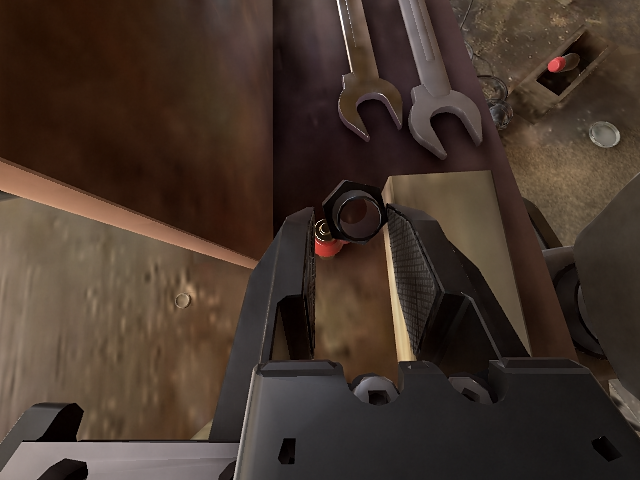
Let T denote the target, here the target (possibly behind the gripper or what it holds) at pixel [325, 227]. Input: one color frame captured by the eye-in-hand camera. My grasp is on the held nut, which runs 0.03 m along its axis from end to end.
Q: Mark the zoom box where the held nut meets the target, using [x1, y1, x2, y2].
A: [300, 140, 410, 250]
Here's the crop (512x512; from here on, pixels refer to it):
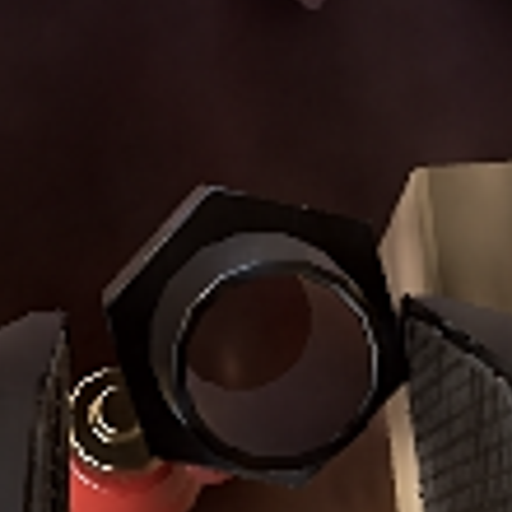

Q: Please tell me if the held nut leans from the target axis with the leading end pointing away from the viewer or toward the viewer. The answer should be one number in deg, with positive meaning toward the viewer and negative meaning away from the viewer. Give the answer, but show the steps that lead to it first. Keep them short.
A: Leading end at (240, 319)
30 mm back along its center line: (279, 368)
If it were straight, that would be at (273, 164)
The difference has a component of 184.5 px toward the viewer
At about 13.79 px/mm, that's 184.5 / 13.79 = 13.4 mm
Its back end leans asin(13.4 / 30) = 27° that way, so its leading end points away from the viewer
=> -27

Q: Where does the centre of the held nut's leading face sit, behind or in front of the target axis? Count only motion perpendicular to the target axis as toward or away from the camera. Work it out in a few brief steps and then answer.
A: Leading end at (240, 319), target at (119, 408)
Gap along the axis ≈ 9.9 mm
Pushed straight on, it lands at (232, 355)
Its miss has a component of 62.9 px away from the viewer
Scale that way ≈ 9.87 px/mm
Offset = 62.9 / 9.87 = 6.4 mm
=> Behind

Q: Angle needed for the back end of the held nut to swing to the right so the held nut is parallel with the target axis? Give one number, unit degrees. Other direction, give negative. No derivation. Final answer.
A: -3

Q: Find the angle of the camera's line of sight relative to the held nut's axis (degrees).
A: 8 degrees

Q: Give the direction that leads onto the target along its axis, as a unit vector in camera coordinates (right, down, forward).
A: [0.03, 0.24, 0.97]

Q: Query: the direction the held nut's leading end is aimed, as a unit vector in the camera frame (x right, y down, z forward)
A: [0.02, -0.22, 0.98]
